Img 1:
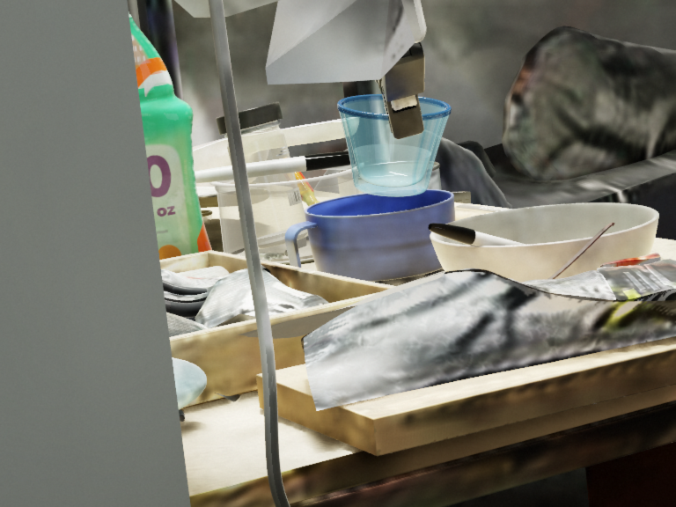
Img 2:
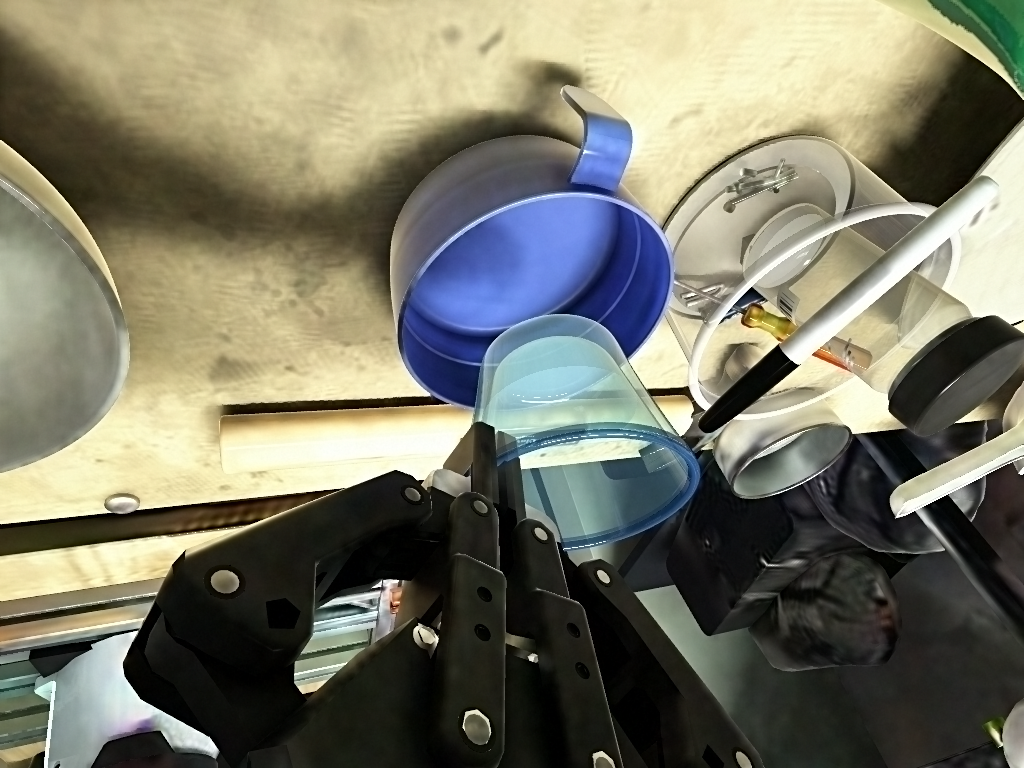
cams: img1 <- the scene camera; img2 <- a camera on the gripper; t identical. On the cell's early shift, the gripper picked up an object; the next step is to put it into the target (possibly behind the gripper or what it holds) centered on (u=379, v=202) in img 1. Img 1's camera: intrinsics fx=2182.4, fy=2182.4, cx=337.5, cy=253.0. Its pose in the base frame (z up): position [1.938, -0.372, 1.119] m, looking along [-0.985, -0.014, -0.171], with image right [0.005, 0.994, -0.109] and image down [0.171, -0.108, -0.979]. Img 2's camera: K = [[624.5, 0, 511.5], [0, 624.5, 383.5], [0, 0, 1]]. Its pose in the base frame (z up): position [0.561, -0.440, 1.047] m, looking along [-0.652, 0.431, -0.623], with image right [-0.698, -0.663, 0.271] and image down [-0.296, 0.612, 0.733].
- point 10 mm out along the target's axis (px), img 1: [377, 188]
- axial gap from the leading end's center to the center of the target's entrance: 6.8 mm
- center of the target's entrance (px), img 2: [541, 320]

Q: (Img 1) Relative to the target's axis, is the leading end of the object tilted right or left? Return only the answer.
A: left
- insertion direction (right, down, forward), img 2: [-0.27, -0.73, 0.62]

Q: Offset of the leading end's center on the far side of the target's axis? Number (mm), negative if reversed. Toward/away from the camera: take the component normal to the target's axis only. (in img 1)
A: 11.1

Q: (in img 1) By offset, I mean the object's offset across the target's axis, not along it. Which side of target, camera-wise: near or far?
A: Far.
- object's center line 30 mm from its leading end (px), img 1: [392, 148]

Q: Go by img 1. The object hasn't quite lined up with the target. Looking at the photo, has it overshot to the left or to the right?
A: It has overshot to the right.
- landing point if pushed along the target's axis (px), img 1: [391, 198]

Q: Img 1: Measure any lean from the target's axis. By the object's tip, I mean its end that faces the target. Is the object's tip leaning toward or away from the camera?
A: It's leaning away from the camera.
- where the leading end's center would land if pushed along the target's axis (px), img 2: [543, 346]
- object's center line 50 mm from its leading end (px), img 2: [571, 471]
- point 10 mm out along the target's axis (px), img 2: [549, 338]
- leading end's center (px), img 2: [548, 358]
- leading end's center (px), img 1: [390, 189]
